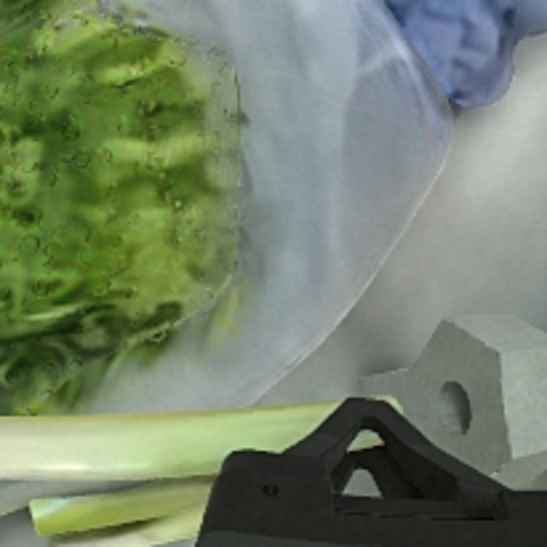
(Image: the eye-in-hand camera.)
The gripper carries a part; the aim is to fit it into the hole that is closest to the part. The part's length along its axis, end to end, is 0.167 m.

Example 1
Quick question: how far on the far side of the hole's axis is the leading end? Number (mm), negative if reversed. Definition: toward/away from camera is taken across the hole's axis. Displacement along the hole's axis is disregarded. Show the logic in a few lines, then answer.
Leading end at (396, 418), hole at (453, 409)
Gap along the axis ≈ 22.7 mm
Pushed straight in, it lands at (450, 410)
Its miss has a component of 3.3 px away from the camera
Scale that way ≈ 1.45 px/mm
Offset = 3.3 / 1.45 = 2.3 mm
Answer: 2.3
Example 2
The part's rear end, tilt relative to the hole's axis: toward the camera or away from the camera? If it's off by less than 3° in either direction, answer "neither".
neither
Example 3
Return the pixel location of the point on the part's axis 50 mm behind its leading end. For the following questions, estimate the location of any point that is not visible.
(256, 434)
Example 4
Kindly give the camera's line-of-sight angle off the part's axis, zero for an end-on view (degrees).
65°
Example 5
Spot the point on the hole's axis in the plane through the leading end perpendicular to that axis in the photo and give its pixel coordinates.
(399, 416)
